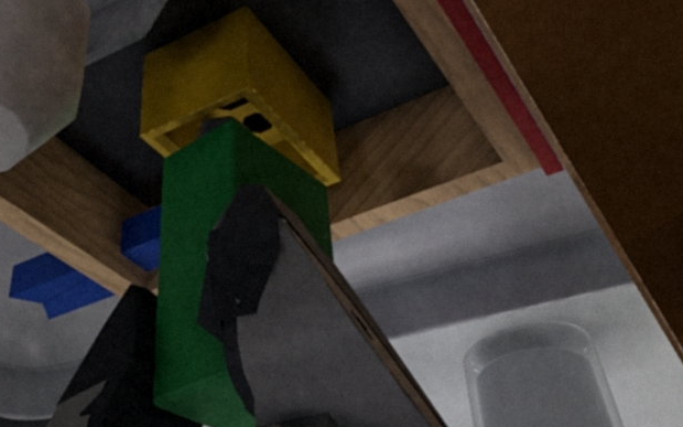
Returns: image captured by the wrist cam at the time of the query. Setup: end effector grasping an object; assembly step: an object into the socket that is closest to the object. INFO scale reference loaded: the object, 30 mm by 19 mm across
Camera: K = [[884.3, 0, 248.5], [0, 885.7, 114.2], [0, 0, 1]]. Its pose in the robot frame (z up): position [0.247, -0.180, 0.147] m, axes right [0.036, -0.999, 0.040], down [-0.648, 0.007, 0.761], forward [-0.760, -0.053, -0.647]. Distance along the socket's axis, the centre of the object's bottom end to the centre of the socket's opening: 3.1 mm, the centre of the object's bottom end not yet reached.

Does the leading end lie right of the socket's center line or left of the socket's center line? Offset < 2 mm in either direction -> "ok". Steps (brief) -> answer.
Leading end at [241, 143], socket at [244, 159]
Gap along the axis ≈ 3.1 mm
Pushed straight in, it lands at [240, 131]
Its miss has a component of 2.1 px left
Scale that way ≈ 4.77 px/mm
Offset = 2.1 / 4.77 = 0.4 mm
Answer: ok
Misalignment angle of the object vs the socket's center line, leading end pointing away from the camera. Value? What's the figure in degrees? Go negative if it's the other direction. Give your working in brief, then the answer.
If it were straight, the object would be seen about 51° from end-on
It's seen about 52° from end-on
Its back end leans 52 - 51 = 1° away from the camera, so its leading end points toward the camera
Answer: -1
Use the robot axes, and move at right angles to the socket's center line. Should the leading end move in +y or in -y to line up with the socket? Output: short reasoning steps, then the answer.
Move right ≈ 0.4 mm, along [0.06, -1.00, 0.00]
Move away from the camera ≈ 9.7 mm, along [-1.00, -0.06, 0.00]
y: 0.4 × -1.0 + 9.7 × -0.06 = -1.0 mm
Answer: -y
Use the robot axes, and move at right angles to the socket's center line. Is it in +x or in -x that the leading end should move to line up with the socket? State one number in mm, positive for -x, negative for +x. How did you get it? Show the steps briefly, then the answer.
Move right ≈ 0.4 mm, along [0.06, -1.00, 0.00]
Move away from the camera ≈ 9.7 mm, along [-1.00, -0.06, 0.00]
x: 0.4 × 0.06 + 9.7 × -1.0 = -9.7 mm
Answer: 9.7
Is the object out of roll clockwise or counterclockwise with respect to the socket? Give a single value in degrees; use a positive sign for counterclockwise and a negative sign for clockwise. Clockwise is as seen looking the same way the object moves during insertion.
9
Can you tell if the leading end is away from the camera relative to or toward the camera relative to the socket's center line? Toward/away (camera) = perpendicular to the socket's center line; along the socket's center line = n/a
Toward
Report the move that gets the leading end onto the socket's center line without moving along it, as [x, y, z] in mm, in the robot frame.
[-9.6, -1.0, 0.0]
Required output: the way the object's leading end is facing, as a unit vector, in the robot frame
[0.01, -0.01, -1.00]
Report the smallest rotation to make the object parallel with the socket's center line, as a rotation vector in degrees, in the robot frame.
[1, 0, 0]
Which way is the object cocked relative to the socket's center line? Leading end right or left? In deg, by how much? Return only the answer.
Right, 1°
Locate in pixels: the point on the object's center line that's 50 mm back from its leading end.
[247, 378]
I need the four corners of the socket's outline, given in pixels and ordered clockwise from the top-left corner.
[155, 138], [246, 97], [326, 179], [241, 212]
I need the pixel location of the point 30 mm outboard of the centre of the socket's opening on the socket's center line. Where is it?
[249, 284]
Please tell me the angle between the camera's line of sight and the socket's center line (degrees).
53°
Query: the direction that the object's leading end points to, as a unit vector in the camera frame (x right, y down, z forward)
[-0.03, -0.77, 0.64]
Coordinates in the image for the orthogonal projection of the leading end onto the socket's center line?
[244, 171]
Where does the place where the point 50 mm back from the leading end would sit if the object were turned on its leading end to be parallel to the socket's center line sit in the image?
[251, 377]
